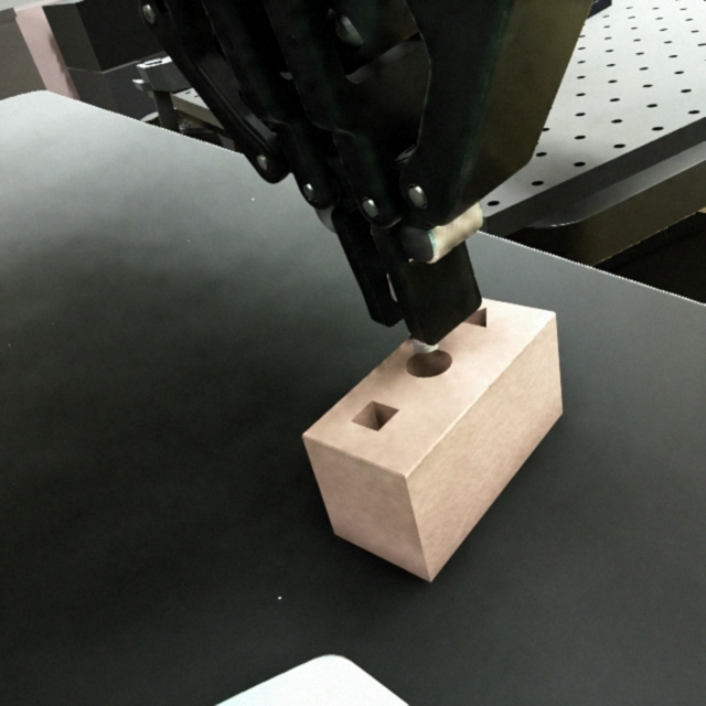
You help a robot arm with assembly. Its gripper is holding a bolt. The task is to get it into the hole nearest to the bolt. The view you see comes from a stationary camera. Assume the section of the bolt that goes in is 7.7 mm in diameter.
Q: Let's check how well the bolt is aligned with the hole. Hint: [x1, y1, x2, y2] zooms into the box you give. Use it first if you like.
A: [360, 280, 480, 400]
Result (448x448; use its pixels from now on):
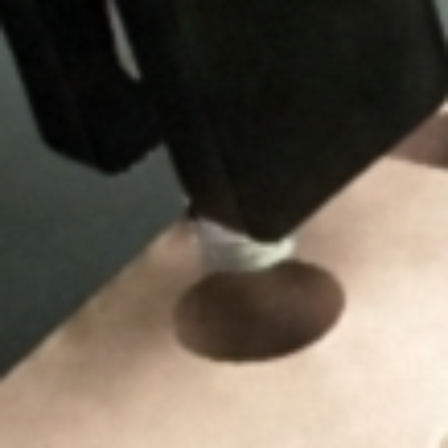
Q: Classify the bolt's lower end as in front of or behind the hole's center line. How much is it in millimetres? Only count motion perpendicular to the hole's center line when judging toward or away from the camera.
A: behind, 6.4 mm
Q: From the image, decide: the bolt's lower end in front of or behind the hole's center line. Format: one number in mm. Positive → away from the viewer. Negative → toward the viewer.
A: 6.4
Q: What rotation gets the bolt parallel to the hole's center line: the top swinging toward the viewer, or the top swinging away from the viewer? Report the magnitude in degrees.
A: toward, 3 degrees
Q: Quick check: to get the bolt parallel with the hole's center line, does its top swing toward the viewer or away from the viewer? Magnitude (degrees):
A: toward, 3 degrees
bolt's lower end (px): [246, 244]
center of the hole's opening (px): [257, 310]
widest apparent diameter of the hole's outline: 179 px
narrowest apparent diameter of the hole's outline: 101 px
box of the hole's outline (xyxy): [169, 258, 346, 364]
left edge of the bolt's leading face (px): [196, 255]
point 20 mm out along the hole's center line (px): [213, 79]
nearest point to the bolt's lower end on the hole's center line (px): [253, 291]
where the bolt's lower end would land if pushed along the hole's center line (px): [250, 262]
